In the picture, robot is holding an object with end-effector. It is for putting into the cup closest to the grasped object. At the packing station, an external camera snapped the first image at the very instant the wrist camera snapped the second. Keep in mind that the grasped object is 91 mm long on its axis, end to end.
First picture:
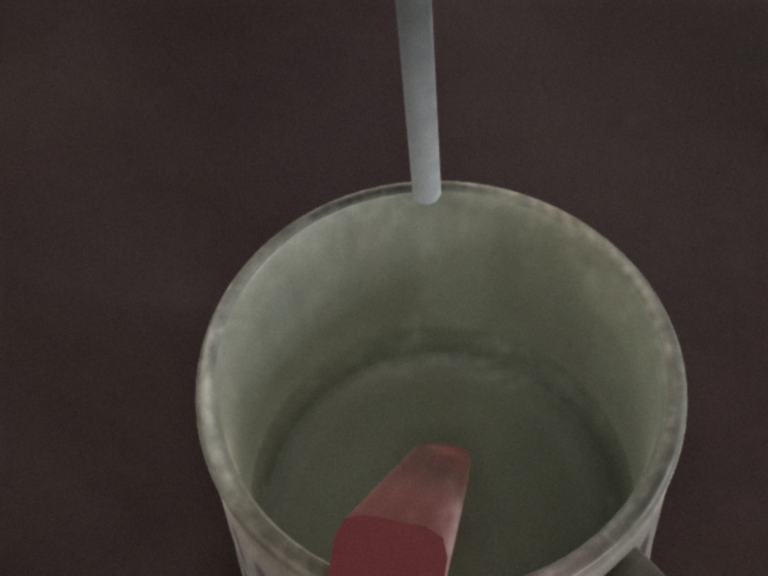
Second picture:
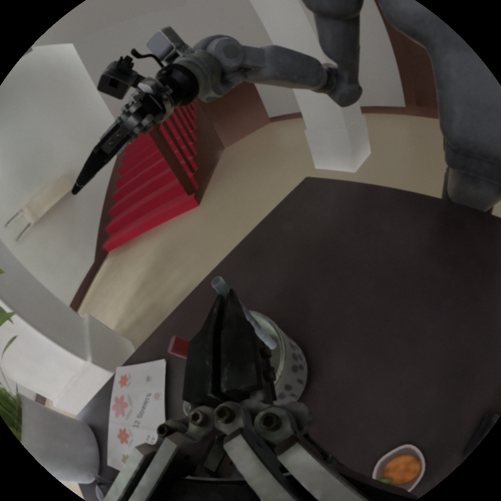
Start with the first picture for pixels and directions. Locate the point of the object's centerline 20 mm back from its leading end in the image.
(422, 131)
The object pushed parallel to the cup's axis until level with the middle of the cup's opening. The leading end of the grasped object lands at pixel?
(427, 207)
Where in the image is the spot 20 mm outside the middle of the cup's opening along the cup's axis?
(436, 304)
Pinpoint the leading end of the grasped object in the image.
(426, 195)
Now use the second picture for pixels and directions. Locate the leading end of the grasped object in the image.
(273, 345)
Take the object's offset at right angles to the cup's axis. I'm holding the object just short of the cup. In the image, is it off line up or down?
up
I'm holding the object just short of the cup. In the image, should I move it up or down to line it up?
down
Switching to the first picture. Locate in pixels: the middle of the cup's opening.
(437, 360)
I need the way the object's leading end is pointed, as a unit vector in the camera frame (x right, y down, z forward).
[0.09, 0.56, 0.82]
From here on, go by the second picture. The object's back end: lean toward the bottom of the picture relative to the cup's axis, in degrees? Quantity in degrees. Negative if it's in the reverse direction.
-2
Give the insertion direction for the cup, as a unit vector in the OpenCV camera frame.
[0.38, 0.68, 0.63]
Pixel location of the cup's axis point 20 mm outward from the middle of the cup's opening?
(221, 349)
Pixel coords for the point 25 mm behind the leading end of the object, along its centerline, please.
(262, 334)
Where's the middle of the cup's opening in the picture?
(232, 356)
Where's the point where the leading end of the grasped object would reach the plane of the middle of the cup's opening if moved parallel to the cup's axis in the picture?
(274, 347)
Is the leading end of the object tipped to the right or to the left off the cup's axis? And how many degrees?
1° right
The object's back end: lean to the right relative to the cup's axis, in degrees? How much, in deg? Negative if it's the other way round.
-1
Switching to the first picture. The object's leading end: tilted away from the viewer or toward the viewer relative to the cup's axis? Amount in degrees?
1° away
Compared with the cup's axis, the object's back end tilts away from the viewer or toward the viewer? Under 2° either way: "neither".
neither
